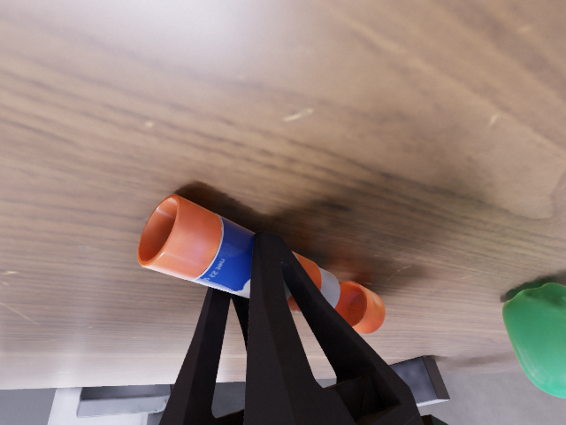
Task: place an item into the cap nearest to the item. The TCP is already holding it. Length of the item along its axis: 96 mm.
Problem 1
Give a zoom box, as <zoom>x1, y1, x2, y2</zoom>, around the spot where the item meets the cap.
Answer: <zoom>200, 180, 420, 400</zoom>
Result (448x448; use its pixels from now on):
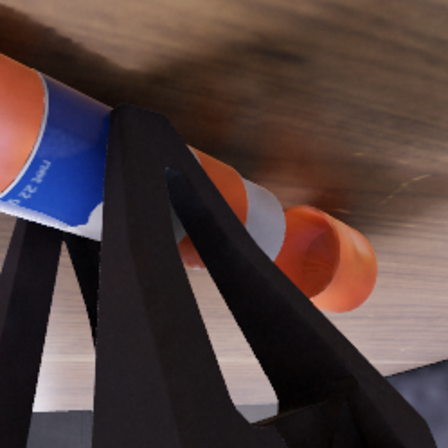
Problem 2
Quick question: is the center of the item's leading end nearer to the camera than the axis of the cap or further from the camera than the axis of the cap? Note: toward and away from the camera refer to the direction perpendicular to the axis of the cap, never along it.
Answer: Further
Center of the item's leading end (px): (246, 230)
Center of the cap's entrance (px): (297, 251)
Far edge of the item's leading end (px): (214, 217)
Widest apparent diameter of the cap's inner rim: 90 px
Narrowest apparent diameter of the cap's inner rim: 76 px
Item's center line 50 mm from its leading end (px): (111, 177)
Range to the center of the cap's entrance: 19.0 cm
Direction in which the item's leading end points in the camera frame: [0.66, 0.40, 0.63]
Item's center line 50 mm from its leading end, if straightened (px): (114, 175)
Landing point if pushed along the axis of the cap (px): (292, 249)
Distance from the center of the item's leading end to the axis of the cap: 1.8 mm
